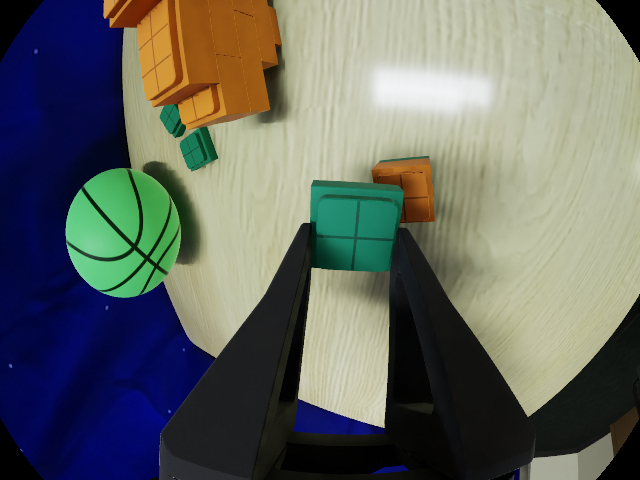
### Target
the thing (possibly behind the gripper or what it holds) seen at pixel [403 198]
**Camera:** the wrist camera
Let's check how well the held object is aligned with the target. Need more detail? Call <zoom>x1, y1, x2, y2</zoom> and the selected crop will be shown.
<zoom>300, 100, 520, 320</zoom>
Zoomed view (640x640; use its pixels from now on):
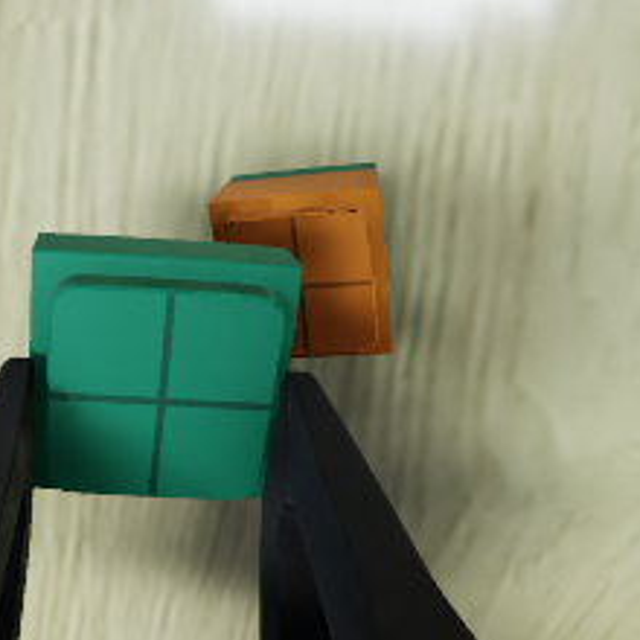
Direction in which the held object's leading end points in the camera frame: [0.06, -0.44, 0.90]
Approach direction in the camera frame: [0.38, -0.46, 0.80]

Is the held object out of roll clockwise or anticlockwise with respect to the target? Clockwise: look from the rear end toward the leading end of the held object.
Clockwise

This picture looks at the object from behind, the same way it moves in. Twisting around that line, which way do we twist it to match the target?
Counterclockwise.
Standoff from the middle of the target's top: 40.8 mm
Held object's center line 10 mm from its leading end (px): [159, 386]

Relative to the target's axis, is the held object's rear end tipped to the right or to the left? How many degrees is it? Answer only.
17° right

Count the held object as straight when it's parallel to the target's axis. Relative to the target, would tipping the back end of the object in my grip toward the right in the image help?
No
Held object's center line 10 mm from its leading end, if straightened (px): [132, 388]
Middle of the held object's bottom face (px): [154, 355]
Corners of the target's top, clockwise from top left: [216, 220], [367, 207], [379, 353], [238, 358]

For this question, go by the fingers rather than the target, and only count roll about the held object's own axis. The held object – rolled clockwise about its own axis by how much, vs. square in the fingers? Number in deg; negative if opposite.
0

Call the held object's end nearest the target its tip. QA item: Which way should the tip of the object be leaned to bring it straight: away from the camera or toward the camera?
The tip should be leaned 10° toward the camera.
